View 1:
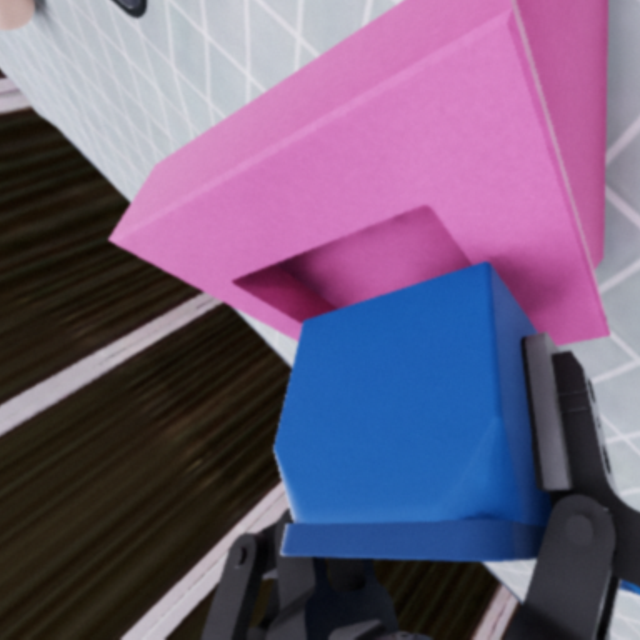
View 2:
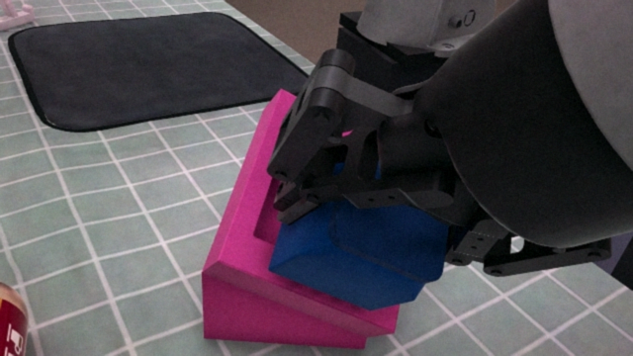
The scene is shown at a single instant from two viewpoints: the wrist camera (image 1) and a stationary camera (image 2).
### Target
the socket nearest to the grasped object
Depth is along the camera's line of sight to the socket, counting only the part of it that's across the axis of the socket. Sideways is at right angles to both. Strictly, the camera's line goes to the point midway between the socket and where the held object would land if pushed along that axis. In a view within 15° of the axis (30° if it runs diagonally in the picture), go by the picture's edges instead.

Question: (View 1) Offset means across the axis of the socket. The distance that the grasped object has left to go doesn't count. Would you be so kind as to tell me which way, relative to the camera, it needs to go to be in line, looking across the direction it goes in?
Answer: Toward the camera
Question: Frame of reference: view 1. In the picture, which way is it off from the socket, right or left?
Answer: right
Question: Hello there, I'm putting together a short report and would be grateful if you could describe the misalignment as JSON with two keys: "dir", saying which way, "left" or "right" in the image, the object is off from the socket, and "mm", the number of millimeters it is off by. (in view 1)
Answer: {"dir": "right", "mm": 16.7}
